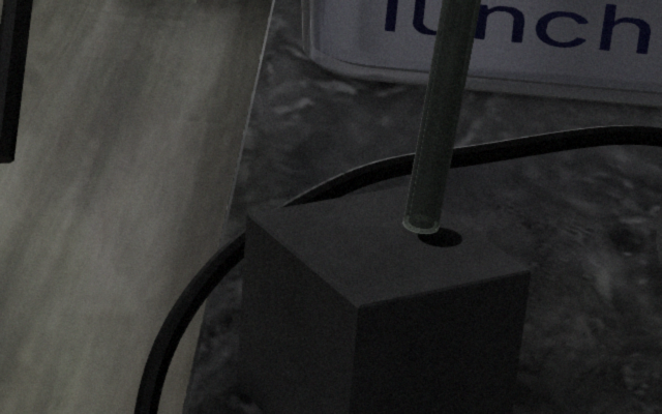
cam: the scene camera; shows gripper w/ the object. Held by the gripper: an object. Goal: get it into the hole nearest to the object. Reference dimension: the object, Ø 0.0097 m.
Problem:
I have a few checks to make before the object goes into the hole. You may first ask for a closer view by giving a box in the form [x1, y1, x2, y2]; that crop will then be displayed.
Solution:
[320, 90, 520, 290]
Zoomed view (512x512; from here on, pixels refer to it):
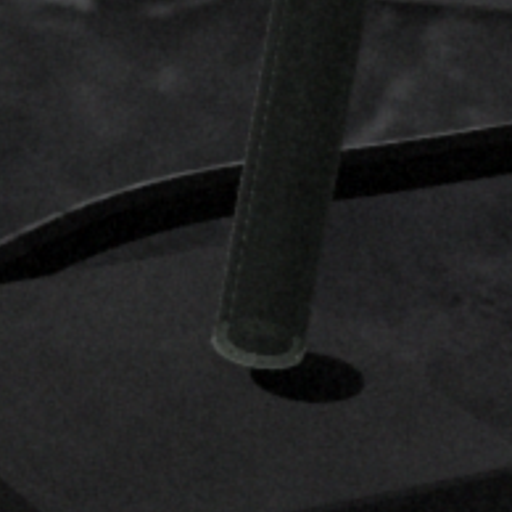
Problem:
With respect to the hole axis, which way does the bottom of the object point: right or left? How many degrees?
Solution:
left, 3.9°
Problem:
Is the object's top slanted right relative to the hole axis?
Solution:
yes
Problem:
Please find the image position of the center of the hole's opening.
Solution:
(307, 377)
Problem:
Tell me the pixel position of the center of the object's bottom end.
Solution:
(257, 347)
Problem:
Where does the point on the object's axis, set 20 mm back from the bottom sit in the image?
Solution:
(289, 175)
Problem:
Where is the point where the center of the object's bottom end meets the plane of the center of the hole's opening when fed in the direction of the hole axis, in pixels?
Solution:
(255, 366)
